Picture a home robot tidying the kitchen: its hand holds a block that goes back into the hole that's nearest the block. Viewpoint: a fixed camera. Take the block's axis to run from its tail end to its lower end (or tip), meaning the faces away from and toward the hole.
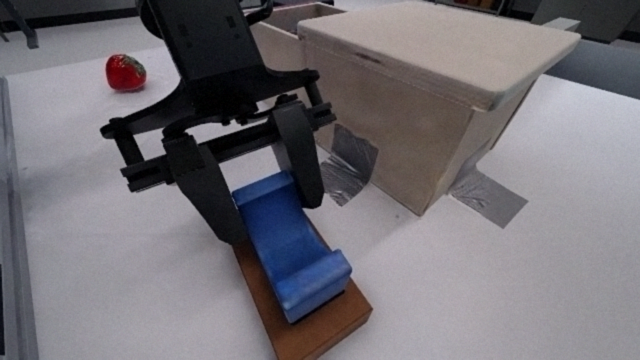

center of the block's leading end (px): (289, 251)
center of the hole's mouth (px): (291, 258)
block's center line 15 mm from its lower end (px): (287, 239)
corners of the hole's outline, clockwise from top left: (246, 230), (291, 210), (346, 291), (292, 326)
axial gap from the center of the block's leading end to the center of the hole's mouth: 11.7 mm
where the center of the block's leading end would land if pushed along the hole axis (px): (291, 262)
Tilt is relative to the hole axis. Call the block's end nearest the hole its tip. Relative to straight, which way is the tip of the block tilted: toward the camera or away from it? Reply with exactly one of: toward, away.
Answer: away
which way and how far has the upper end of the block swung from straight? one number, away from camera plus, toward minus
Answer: -7°
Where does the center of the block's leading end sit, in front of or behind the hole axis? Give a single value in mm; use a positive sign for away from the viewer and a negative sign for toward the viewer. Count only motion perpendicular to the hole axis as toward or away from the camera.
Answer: -2.3
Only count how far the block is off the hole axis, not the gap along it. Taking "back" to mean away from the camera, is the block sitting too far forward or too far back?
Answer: too far forward
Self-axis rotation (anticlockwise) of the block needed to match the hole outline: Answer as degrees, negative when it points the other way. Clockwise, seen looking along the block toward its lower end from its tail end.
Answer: 1
